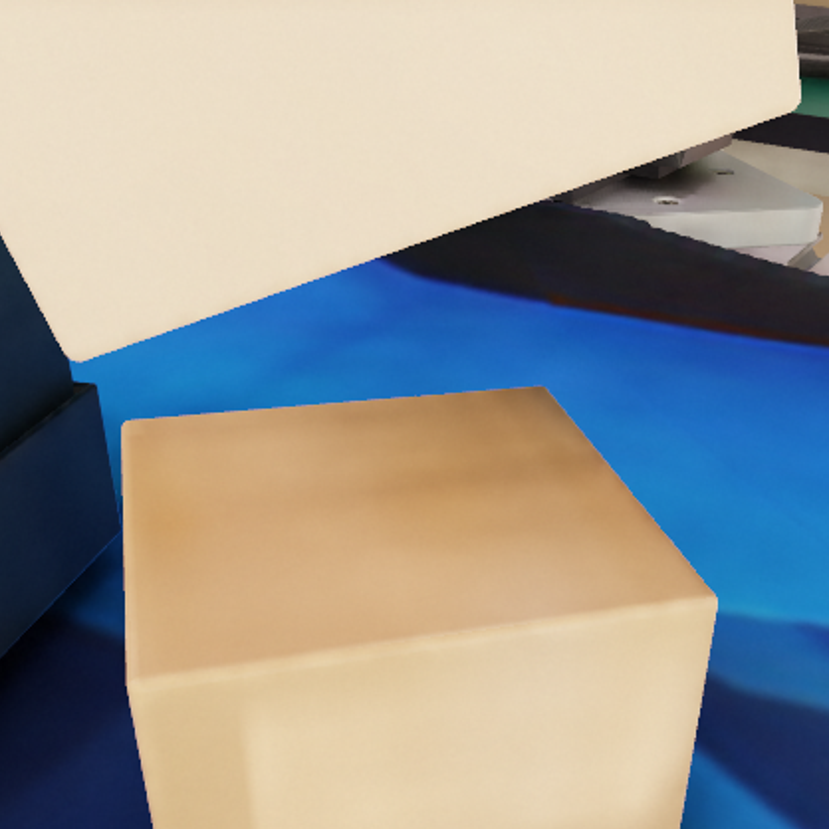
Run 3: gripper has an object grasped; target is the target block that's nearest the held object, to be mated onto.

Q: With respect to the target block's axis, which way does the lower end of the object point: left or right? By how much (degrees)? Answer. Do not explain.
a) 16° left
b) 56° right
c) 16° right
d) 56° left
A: c

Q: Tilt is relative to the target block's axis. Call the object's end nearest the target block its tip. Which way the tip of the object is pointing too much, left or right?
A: It points too much to the right.

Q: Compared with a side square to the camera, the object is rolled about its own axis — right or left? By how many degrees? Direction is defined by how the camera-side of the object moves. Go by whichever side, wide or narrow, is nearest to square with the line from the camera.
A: 7° right

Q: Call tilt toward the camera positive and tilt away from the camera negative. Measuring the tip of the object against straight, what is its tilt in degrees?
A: -3°

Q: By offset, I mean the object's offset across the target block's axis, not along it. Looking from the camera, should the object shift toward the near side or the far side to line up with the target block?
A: Far side

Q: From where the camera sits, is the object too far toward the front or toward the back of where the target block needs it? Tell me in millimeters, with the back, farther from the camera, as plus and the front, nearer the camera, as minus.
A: -3.6 mm

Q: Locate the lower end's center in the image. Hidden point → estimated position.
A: (375, 150)

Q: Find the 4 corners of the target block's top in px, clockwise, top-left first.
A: (118, 417), (546, 381), (726, 597), (123, 686)

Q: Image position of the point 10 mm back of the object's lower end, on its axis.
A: (342, 40)

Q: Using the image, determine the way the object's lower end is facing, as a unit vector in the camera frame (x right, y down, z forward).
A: [0.24, 0.77, 0.59]

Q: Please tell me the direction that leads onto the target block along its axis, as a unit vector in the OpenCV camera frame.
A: [-0.04, 0.84, 0.54]

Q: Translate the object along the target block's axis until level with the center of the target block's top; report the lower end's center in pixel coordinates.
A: (385, 512)
